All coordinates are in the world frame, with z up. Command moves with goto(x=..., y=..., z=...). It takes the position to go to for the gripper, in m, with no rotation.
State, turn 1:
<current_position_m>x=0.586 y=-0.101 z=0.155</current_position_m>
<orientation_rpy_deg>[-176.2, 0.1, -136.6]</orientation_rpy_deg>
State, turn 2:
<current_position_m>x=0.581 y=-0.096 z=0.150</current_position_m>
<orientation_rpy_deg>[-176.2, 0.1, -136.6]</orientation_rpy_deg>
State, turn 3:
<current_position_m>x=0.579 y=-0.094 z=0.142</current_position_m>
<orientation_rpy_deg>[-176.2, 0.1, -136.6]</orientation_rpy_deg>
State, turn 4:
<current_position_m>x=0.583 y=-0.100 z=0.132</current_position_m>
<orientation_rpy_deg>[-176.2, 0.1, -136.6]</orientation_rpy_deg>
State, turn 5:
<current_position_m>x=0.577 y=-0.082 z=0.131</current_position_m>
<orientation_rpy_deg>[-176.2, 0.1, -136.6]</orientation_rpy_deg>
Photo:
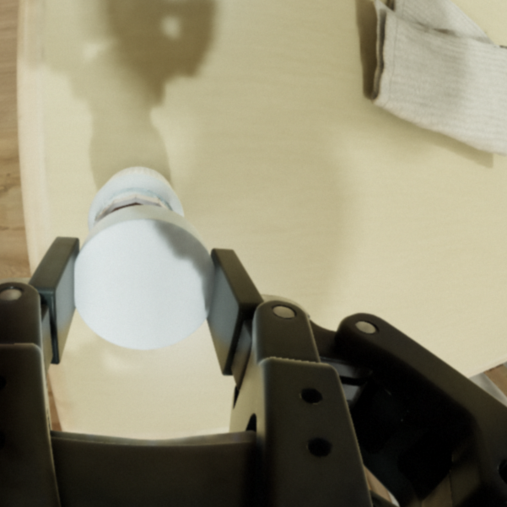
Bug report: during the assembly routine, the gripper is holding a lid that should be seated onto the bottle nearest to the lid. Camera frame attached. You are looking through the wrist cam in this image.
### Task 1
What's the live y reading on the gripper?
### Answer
-0.082
